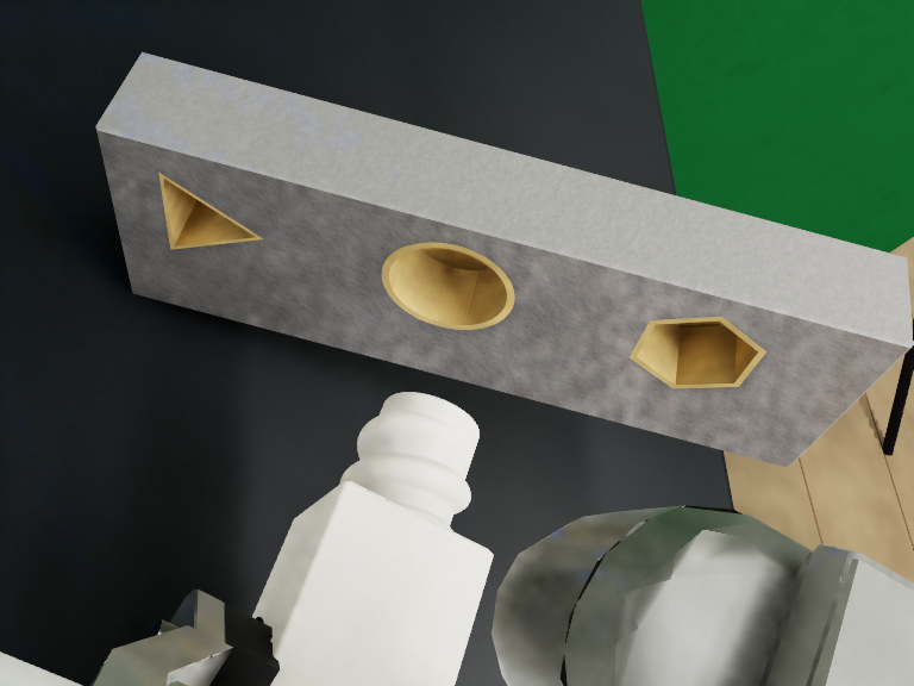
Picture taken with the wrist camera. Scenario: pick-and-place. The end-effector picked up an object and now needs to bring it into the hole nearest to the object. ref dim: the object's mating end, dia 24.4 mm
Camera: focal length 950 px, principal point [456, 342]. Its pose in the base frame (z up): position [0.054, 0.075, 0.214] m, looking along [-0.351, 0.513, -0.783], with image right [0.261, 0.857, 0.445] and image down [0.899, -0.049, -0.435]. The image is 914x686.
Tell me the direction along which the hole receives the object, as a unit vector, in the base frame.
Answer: [-0.86, 0.51, 0.00]
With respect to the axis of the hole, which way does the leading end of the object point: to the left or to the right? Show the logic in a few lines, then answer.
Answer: Leading end at [432, 418]
50 mm back along its center line: [341, 665]
If it were straight, that would be at [366, 669]
The difference has a component of 24.9 px to the left
At about 5.89 px/mm, that's 24.9 / 5.89 = 4.2 mm
Its back end leans asin(4.2 / 50) = 5° that way, so its leading end points to the right
Answer: Right
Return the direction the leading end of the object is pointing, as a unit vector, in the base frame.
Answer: [-0.83, 0.56, 0.07]
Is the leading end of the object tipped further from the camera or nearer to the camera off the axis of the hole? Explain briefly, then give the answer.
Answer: If it were straight, the object would be seen about 61° from end-on
It's seen about 63° from end-on
Its back end leans 63 - 61 = 2° further from the camera, so its leading end points nearer to the camera
Answer: Nearer
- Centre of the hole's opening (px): [447, 288]
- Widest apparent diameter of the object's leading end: 101 px
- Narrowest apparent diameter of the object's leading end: 45 px
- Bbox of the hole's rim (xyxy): [389, 248, 507, 325]
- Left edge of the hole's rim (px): [389, 272]
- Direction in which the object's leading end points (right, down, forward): [0.30, -0.80, 0.52]
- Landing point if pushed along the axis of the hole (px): [464, 293]
